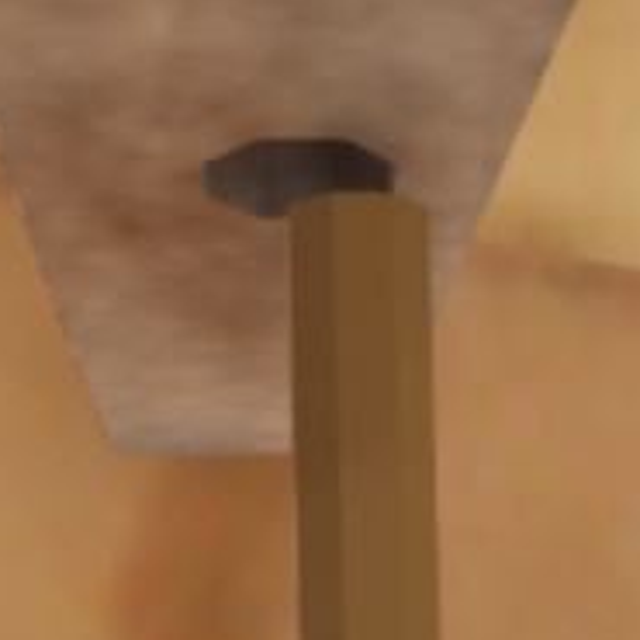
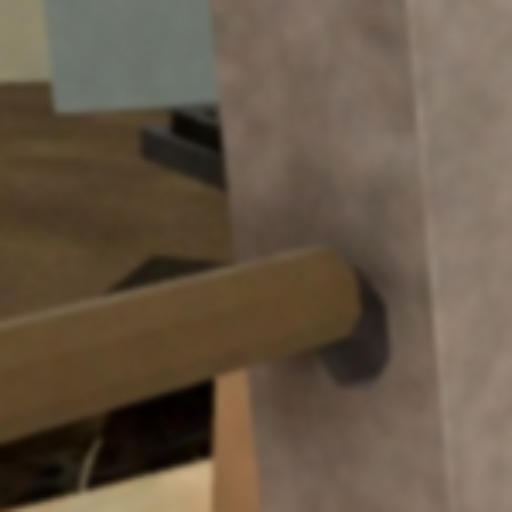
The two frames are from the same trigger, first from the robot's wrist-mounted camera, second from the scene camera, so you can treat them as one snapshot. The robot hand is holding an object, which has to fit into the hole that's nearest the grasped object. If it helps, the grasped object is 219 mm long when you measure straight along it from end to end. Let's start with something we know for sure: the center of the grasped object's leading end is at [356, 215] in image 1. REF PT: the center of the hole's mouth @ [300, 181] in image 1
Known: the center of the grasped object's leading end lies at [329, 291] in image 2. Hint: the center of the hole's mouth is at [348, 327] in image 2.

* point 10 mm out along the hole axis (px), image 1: [305, 334]
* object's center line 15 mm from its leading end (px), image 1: [362, 460]
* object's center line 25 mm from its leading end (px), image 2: [68, 362]
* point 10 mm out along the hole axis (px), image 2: [257, 346]
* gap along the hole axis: 0.0039 m
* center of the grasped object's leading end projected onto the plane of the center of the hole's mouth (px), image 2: [364, 285]
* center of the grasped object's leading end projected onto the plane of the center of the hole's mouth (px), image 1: [353, 152]
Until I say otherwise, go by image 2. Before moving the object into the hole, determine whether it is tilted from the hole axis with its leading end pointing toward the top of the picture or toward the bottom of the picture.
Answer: up
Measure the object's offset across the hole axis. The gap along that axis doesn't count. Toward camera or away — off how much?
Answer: 3.8 mm toward the camera.
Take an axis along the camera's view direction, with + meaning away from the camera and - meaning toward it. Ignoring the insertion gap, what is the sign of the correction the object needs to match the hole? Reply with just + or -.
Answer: +
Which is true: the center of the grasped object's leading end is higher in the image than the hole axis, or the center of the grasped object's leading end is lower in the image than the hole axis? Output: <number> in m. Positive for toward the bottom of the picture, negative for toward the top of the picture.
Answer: -0.0037
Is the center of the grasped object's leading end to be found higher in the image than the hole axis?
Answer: yes
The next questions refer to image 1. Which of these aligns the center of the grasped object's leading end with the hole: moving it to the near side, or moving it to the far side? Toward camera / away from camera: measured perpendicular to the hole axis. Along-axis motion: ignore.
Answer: far side
